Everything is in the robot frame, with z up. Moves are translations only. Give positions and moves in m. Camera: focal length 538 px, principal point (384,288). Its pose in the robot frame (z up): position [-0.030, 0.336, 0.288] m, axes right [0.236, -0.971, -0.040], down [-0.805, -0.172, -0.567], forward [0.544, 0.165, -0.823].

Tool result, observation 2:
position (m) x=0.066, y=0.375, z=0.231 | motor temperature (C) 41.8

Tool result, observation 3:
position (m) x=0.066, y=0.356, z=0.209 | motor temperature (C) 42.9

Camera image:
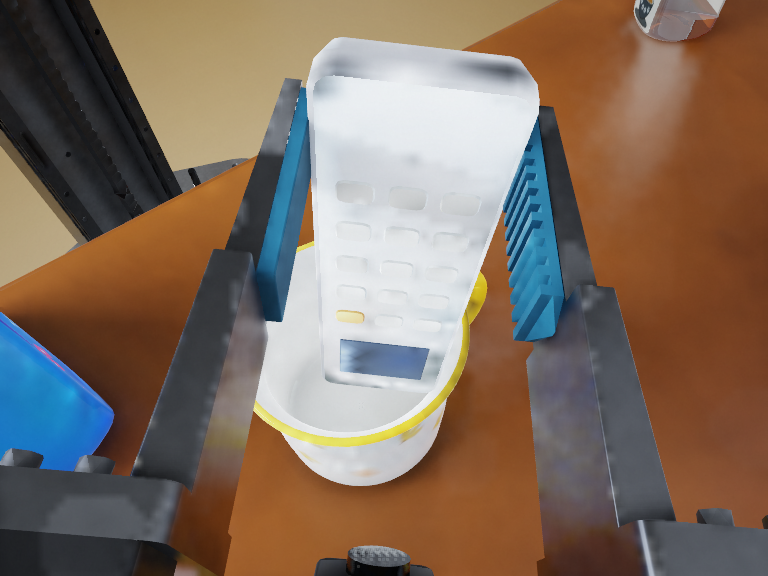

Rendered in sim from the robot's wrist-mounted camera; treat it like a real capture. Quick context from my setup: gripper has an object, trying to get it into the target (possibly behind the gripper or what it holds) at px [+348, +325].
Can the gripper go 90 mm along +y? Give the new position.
x=0.066, y=0.446, z=0.209
